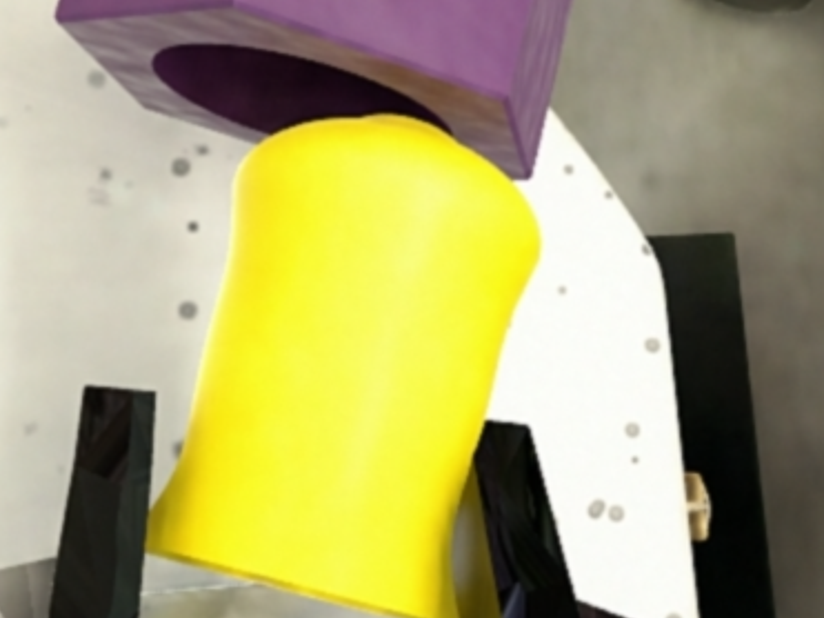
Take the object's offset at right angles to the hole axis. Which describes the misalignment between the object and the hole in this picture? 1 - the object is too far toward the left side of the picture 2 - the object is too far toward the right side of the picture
2

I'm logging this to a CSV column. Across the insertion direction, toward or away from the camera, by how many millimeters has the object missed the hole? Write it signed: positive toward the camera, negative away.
9.4

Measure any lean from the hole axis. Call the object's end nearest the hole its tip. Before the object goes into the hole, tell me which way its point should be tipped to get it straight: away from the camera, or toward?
Toward

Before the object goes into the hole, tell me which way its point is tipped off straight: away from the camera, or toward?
Away

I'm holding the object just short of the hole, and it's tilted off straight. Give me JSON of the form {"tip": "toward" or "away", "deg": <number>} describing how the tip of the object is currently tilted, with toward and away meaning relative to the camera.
{"tip": "away", "deg": 3}
